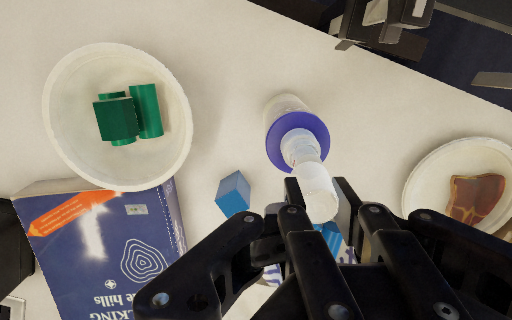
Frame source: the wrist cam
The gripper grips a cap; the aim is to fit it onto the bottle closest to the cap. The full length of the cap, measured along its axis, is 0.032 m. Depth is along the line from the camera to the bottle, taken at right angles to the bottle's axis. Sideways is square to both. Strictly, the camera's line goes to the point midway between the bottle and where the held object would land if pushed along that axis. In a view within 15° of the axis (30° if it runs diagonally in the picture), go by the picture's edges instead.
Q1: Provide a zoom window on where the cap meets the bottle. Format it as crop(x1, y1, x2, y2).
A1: crop(270, 140, 370, 240)
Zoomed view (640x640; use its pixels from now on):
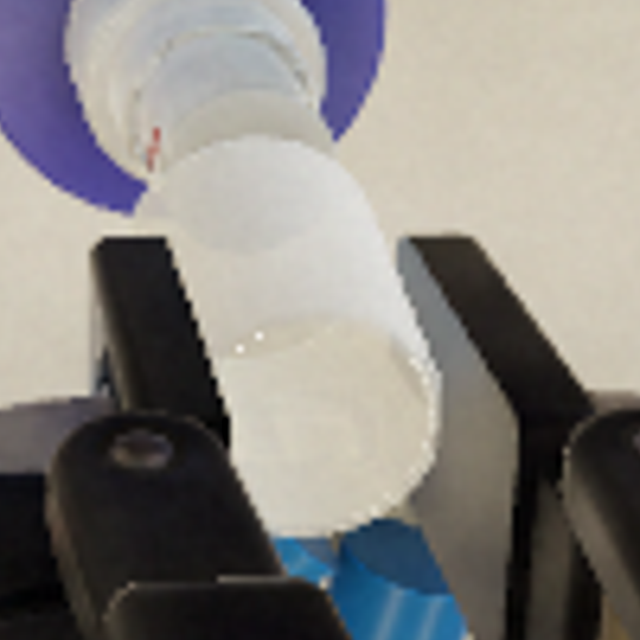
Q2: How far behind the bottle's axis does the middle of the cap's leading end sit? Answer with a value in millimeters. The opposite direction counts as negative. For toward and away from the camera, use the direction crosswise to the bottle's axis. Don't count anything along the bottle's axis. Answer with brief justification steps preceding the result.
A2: Leading end at (248, 253), bottle at (249, 173)
Gap along the axis ≈ 2.0 mm
Pushed straight on, it lands at (245, 245)
Its miss has a component of 65.2 px away from the viewer
Scale that way ≈ 9.56 px/mm
Offset = 65.2 / 9.56 = 6.8 mm
So: 6.8
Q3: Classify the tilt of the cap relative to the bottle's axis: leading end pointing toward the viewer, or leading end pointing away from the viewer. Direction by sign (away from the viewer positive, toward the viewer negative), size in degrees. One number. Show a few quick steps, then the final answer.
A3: Leading end at (248, 253)
30 mm back along its center line: (310, 420)
If it were straight, that would be at (307, 395)
The difference has a component of 25.1 px away from the viewer
At about 10.93 px/mm, that's 25.1 / 10.93 = 2.3 mm
Its tail end leans asin(2.3 / 30) = 4° that way, so its leading end points toward the viewer
So: -4
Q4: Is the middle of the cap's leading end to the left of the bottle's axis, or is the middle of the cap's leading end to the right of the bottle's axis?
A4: Left
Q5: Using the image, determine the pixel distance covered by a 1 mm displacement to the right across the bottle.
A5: 10.5
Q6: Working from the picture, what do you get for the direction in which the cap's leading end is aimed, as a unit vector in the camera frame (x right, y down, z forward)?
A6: [0.00, -0.40, 0.92]
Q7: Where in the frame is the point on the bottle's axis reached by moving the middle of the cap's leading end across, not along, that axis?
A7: (252, 180)
